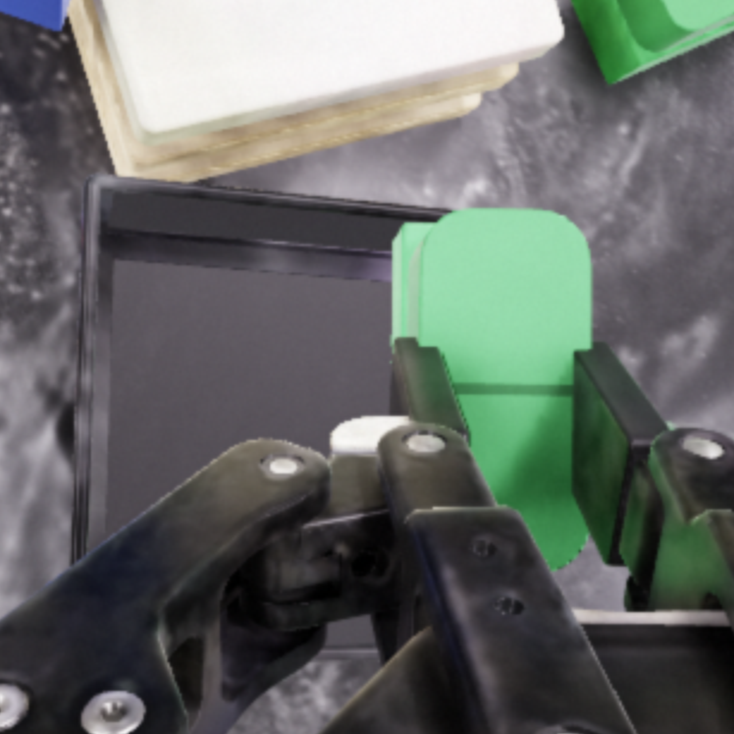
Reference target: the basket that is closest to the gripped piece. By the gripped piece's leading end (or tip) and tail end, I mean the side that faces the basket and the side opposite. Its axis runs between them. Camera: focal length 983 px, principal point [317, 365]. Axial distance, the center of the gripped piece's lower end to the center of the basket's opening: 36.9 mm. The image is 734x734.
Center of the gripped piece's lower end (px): [466, 394]
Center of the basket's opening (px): [321, 426]
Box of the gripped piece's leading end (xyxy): [389, 239, 543, 550]
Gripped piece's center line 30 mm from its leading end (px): [497, 390]
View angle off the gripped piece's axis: 10°
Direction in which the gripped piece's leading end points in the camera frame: [-0.02, 0.05, 1.00]
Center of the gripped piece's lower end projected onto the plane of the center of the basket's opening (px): [403, 398]
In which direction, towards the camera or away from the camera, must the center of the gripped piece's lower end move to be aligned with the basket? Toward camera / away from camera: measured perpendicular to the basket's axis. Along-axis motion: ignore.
Towards
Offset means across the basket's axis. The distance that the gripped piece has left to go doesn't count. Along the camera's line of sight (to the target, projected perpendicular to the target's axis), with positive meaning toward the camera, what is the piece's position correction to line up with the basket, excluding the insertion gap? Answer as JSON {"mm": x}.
{"mm": 20.7}
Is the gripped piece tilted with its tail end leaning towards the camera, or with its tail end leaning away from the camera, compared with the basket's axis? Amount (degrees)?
Towards, 14°
